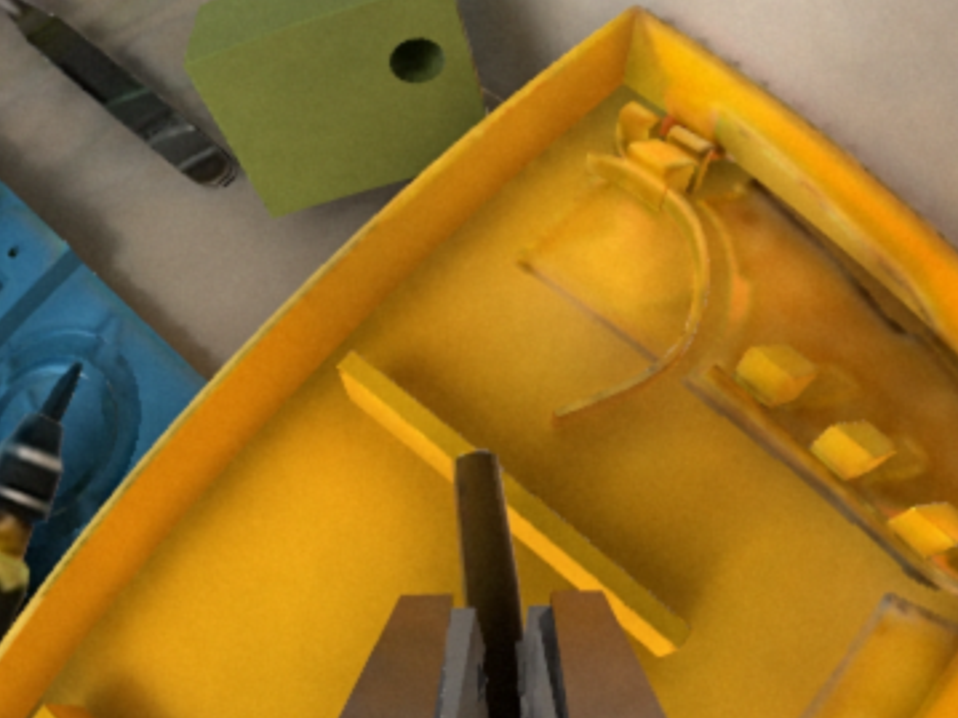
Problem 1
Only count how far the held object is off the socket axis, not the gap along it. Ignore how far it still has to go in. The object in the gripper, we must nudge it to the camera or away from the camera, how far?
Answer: To the camera, 2 mm.
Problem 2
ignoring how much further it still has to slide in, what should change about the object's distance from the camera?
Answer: make it closer
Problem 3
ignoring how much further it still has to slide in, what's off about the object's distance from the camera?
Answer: it's too far
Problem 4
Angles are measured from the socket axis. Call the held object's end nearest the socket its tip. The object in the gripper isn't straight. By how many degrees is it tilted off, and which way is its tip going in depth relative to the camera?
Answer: 11°, tip toward the camera
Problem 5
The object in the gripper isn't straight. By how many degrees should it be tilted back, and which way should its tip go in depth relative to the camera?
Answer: 11°, tip away from the camera
